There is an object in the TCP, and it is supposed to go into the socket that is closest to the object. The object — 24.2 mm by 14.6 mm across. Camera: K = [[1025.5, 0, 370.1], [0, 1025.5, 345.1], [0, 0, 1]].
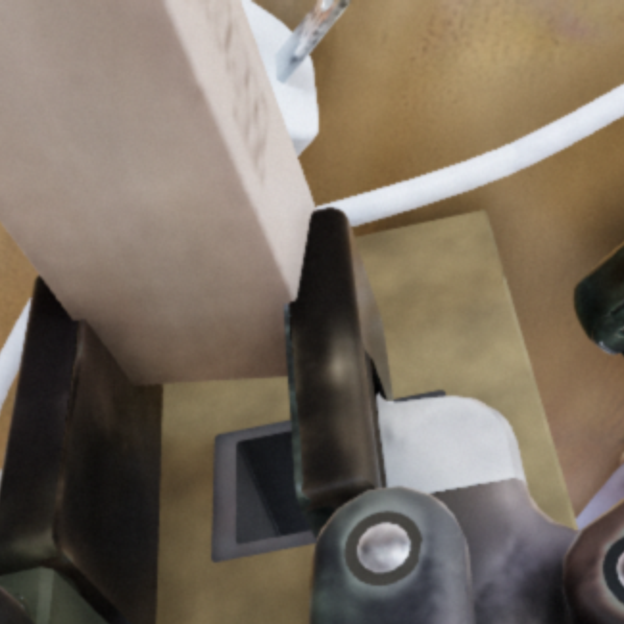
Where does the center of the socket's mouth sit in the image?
(333, 471)
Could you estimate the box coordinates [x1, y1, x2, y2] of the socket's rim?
[235, 404, 441, 545]
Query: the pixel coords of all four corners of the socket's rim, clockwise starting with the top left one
(236, 441), (424, 404), (441, 505), (235, 545)
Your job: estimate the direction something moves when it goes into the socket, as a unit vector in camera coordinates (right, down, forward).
[0.19, 0.70, 0.69]
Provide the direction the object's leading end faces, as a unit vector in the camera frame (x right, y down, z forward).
[0.20, 0.56, 0.80]
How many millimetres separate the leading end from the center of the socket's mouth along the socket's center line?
31 mm
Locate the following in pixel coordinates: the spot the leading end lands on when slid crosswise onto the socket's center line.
(276, 307)
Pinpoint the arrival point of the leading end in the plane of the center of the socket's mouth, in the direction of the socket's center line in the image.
(296, 491)
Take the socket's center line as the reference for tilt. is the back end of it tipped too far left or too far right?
left
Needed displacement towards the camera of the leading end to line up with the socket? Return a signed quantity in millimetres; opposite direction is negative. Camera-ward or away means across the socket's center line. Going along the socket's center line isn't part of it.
-1
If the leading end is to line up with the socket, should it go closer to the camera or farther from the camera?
Farther
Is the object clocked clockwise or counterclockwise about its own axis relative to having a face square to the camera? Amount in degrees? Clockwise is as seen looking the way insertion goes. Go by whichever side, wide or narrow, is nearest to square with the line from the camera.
30° clockwise
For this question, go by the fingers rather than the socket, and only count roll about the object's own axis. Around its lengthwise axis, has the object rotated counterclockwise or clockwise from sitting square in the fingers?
Clockwise
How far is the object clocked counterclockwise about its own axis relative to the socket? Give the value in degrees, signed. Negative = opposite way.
-11
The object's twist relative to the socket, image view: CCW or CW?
CW
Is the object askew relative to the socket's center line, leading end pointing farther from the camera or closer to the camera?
Farther
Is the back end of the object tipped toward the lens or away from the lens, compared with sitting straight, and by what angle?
Toward the lens, 9°
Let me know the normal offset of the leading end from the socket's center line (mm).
6
